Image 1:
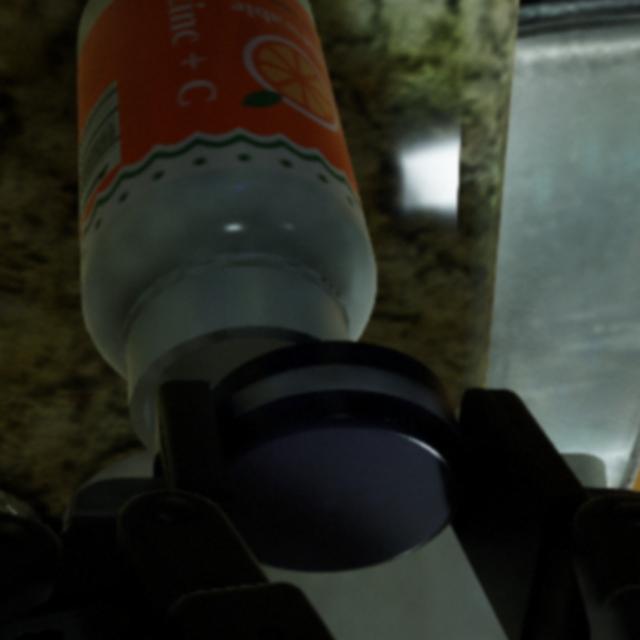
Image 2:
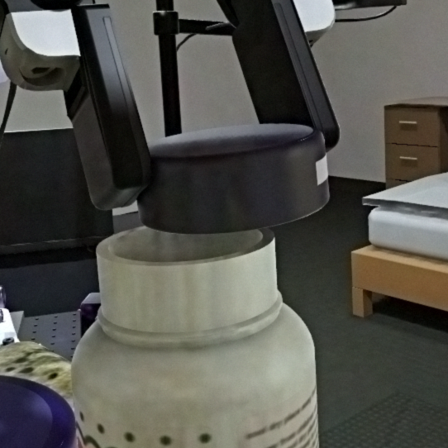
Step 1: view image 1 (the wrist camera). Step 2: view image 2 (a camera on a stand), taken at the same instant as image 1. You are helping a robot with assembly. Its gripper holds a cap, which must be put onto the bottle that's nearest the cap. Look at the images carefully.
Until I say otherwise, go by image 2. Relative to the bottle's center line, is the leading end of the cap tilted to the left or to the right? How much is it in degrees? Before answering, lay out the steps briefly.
Leading end at (235, 207)
10 mm back along its center line: (229, 160)
If it were straight, that would be at (232, 160)
The difference has a component of 2.7 px to the left
At about 4.83 px/mm, that's 2.7 / 4.83 = 0.6 mm
Its tail end leans asin(0.6 / 10) = 3° that way, so its leading end points to the right
=> 3° right

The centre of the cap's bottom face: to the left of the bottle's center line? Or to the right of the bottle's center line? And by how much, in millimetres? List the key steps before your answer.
Leading end at (235, 207), bottle at (186, 239)
Gap along the axis ≈ 4.9 mm
Pushed straight on, it lands at (236, 229)
Its miss has a component of 50.6 px to the right
Scale that way ≈ 4.85 px/mm
Offset = 50.6 / 4.85 = 10.4 mm
=> 10.4 mm right

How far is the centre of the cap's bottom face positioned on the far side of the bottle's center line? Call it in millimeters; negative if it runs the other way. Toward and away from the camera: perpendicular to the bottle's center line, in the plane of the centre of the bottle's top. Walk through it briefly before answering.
Image 2: leading end at (235, 207), bottle at (186, 239)
Image 1: leading end at (322, 427), bottle at (243, 406)
Let g be the gap along the axis, d the offset away from image 2's camera, and s the offset to the right in image 2
s ≈ 10.4 mm
In image 2 it looks 6.0 mm out along the axis: 0.97 g + 0.25 d - 0.01 s = 6.0
In image 1 it looks 4.9 mm out along the axis: 0.76 g - 0.52 d + 0.38 s = 4.9
Solving: g = 4.9 mm, d = 5.4 mm
=> 5.4

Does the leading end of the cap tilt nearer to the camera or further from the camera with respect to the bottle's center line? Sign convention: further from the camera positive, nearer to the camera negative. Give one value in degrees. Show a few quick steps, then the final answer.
Leading end at (235, 207)
10 mm back along its center line: (229, 160)
If it were straight, that would be at (232, 160)
The difference has a component of 0.2 px nearer to the camera
At about 0.73 px/mm, that's 0.2 / 0.73 = 0.3 mm
Its tail end leans asin(0.3 / 10) = 2° that way, so its leading end points further from the camera
=> 2
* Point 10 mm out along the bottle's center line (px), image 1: (250, 456)
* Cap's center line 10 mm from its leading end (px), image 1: (328, 479)
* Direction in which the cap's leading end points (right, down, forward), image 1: [0.01, -0.77, 0.64]
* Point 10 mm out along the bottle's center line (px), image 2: (182, 191)
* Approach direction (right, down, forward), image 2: [0.05, 0.98, 0.18]
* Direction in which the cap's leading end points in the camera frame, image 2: [0.10, 0.97, 0.21]
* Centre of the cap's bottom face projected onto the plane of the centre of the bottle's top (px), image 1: (318, 403)

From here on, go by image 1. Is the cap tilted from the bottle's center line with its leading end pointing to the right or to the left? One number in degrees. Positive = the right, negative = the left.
4
